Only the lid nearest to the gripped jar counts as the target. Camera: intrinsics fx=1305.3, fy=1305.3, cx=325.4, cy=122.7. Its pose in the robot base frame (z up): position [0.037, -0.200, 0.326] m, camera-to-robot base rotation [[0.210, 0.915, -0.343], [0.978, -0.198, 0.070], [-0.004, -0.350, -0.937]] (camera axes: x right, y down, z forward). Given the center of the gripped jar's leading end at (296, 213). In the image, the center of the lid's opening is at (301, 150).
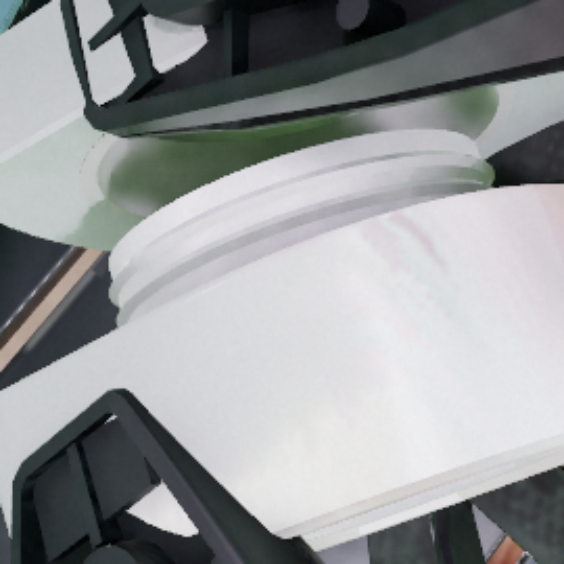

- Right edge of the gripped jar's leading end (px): (476, 155)
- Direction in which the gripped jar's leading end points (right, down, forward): [-0.31, -0.89, 0.32]
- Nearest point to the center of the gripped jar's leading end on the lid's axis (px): (313, 203)
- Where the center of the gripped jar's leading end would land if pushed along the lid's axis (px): (285, 161)
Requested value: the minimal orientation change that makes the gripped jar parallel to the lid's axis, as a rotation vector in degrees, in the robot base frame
[0, -3, -6]
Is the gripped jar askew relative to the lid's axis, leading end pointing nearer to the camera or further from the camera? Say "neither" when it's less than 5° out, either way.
neither
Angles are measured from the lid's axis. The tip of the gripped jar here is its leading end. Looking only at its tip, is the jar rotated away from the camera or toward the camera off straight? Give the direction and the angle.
Toward the camera, 2.8°
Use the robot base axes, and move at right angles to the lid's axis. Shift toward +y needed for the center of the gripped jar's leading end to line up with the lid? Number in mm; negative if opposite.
1.7
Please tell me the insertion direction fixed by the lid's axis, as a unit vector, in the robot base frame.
[-1.00, 0.00, -0.03]
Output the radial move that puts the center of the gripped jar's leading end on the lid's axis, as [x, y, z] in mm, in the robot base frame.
[-0.1, 1.7, 1.9]
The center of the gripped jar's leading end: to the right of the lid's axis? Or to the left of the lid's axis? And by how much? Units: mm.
Left, 1.7 mm
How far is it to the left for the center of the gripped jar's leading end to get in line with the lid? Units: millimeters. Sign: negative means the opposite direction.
-1.7
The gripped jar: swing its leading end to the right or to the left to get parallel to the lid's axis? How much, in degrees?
Right, 5.7°
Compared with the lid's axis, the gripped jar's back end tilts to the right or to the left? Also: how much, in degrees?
Right, 5.7°
